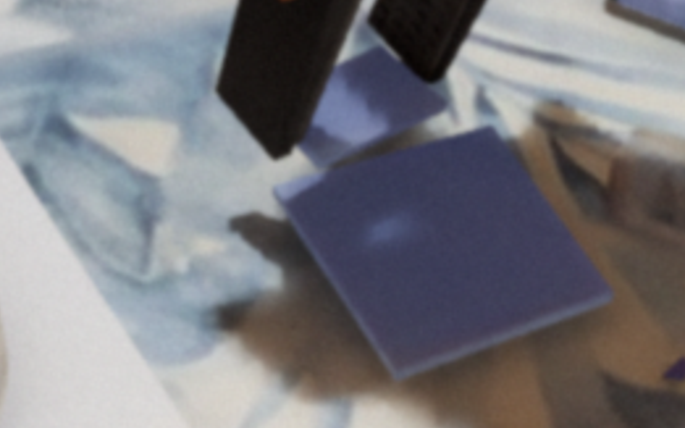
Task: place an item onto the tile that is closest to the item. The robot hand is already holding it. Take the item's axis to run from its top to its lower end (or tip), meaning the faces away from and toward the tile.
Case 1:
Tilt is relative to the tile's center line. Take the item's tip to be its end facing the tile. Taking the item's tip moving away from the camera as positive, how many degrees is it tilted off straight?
10°

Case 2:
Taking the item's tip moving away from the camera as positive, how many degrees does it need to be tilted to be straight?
-10°

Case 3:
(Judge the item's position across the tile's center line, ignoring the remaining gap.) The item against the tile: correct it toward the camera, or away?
toward the camera

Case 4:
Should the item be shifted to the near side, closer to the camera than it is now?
Yes

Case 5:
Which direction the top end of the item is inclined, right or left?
It is inclined to the right.

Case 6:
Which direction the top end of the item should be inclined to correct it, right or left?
It should be inclined to the left.
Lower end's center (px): (354, 109)
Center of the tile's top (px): (444, 236)
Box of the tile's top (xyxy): [272, 119, 623, 373]
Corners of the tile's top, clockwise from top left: (272, 186), (487, 119), (623, 288), (393, 373)
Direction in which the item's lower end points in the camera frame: [-0.33, 0.61, 0.73]
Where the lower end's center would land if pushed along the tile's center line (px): (356, 195)
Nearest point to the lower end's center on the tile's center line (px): (446, 149)
